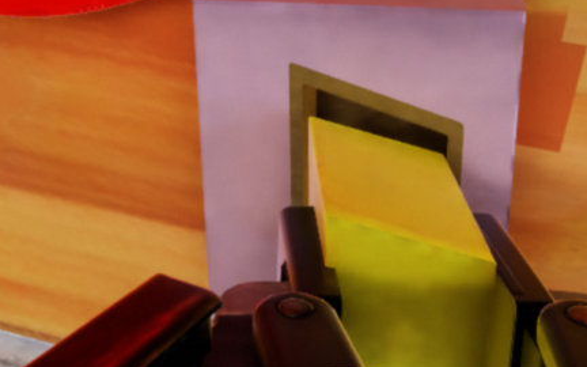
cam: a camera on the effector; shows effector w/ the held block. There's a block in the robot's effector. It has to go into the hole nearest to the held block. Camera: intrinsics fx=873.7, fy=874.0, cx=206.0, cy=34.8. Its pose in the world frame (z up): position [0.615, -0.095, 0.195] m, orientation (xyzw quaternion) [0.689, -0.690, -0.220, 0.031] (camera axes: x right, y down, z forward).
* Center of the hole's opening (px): (373, 196)
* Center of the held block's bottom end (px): (374, 219)
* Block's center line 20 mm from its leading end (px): (389, 274)
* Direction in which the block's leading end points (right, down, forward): [0.04, -0.31, 0.95]
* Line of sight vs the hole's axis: 31°
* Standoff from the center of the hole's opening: 4 mm
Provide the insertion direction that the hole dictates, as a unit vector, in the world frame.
[0.00, 0.00, -1.00]
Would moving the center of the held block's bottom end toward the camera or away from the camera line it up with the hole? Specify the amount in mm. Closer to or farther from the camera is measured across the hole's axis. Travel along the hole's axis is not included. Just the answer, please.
3 mm toward
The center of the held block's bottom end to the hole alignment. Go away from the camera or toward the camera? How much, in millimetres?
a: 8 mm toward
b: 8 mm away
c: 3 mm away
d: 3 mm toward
d
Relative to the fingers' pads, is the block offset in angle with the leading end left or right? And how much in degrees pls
0°
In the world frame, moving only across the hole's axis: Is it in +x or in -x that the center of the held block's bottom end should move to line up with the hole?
+x
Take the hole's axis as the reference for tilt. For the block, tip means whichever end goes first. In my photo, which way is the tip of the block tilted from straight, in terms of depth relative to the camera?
Away from the camera
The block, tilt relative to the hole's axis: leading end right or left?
Left
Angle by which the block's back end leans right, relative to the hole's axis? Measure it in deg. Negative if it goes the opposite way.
12
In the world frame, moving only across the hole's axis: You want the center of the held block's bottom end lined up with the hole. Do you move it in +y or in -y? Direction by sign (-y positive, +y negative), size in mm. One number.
-1
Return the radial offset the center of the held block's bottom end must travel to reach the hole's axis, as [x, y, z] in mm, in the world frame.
[2.9, 0.7, 0.0]
